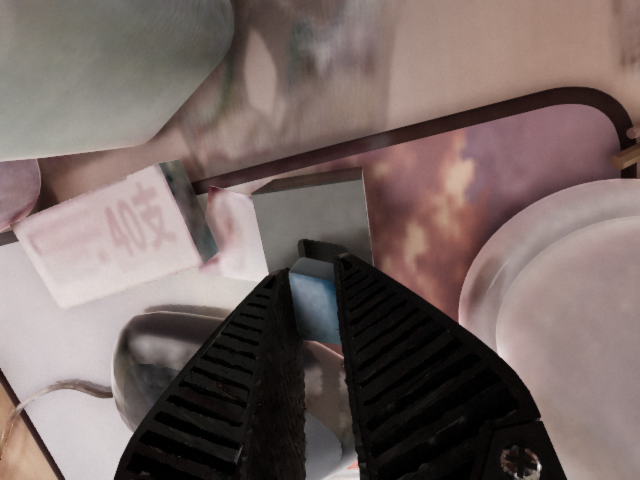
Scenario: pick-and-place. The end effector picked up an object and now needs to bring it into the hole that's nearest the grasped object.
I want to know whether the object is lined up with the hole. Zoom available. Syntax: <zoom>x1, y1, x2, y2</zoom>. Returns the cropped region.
<zoom>240, 200, 390, 350</zoom>
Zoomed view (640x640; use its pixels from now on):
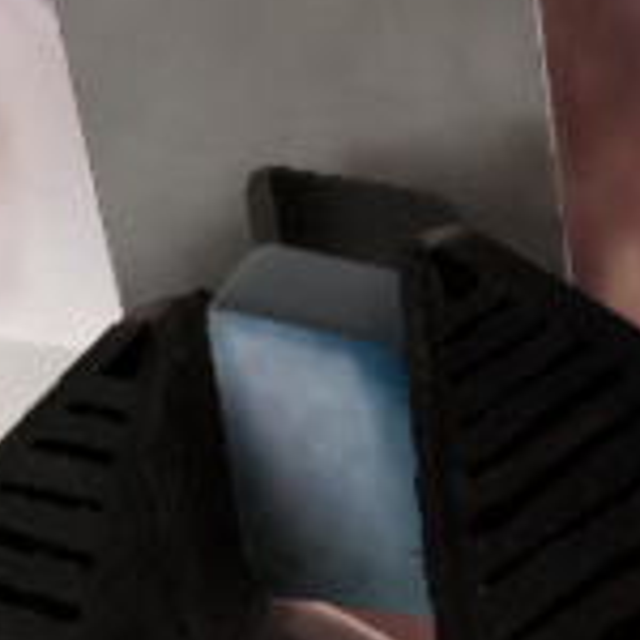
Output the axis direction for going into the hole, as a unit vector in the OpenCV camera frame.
[0.11, -0.31, 0.94]
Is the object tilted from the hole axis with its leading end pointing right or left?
Right
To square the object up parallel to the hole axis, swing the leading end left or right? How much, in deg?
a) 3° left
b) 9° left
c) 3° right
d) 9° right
a
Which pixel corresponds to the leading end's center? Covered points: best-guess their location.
[364, 377]
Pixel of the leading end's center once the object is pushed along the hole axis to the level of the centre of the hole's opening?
[377, 314]
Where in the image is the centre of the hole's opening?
[377, 314]
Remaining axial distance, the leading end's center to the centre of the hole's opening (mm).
11 mm
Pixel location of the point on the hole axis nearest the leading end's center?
[363, 377]
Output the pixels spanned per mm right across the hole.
13.4
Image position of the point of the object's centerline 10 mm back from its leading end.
[342, 432]
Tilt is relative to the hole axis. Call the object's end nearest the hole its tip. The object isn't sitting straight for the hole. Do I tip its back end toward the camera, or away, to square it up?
Away
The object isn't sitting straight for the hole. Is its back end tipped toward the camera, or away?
Toward
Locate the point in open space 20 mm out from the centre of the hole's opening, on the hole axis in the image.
[349, 442]
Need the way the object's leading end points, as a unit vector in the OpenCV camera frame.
[0.15, -0.20, 0.97]
